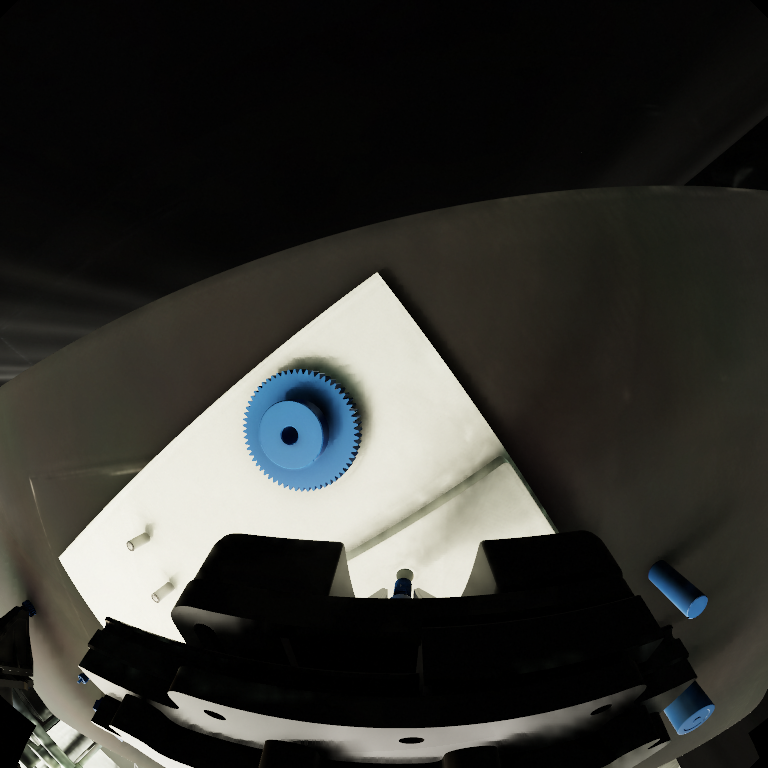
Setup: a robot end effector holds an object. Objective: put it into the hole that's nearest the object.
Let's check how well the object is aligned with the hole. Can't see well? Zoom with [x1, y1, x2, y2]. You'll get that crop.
[340, 530, 440, 630]
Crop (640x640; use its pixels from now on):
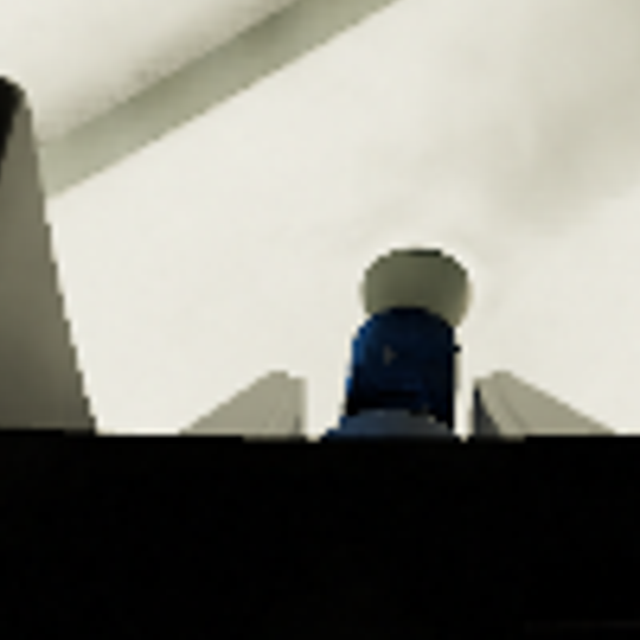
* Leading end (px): (405, 348)
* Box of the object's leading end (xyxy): [351, 302, 460, 393]
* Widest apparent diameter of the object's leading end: 109 px
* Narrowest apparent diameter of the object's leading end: 91 px
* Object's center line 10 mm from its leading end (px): (398, 412)
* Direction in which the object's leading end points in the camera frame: [0.10, 0.05, 0.99]
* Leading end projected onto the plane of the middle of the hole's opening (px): (416, 270)
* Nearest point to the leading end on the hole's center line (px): (406, 373)
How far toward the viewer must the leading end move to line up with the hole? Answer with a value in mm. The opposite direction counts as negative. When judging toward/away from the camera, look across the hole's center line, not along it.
-2
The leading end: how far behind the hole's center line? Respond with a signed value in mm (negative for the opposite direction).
-2
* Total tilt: 4.7°
